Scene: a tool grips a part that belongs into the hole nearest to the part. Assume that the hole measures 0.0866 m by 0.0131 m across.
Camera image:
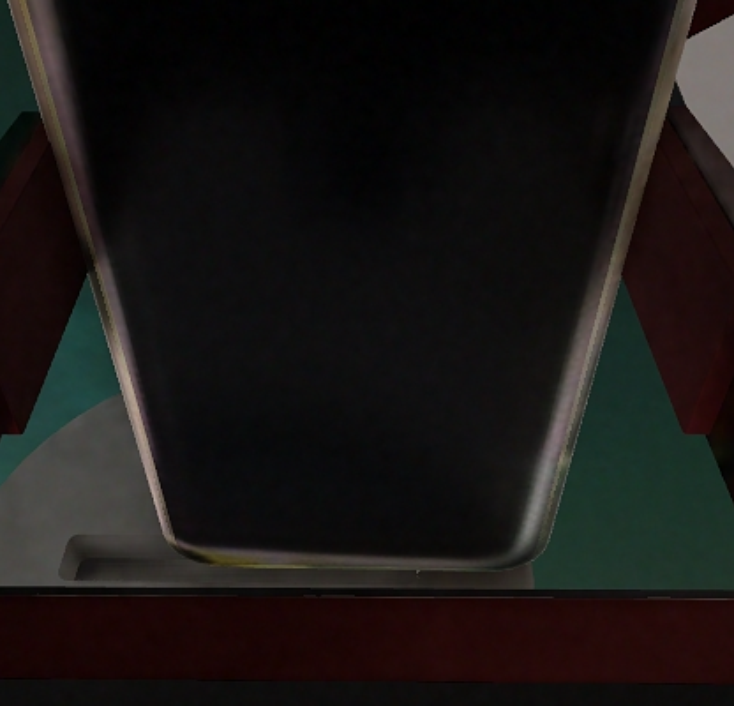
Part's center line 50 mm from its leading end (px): (353, 408)
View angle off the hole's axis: 34°
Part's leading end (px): (355, 553)
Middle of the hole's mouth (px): (238, 558)
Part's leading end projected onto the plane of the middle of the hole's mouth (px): (356, 568)
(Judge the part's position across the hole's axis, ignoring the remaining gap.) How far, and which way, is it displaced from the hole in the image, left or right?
28 mm right
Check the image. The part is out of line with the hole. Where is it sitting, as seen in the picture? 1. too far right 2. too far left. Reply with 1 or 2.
1
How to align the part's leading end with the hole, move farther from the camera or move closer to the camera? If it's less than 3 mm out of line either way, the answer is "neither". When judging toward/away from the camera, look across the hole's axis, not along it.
Farther
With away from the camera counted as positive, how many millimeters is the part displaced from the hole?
-8 mm
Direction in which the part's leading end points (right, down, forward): [0.02, 0.72, 0.70]
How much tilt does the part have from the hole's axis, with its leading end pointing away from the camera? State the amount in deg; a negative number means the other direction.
1
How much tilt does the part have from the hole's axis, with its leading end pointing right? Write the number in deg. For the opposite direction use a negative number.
-1
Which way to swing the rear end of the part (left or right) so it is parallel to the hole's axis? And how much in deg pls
Left, 1°
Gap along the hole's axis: 6 mm
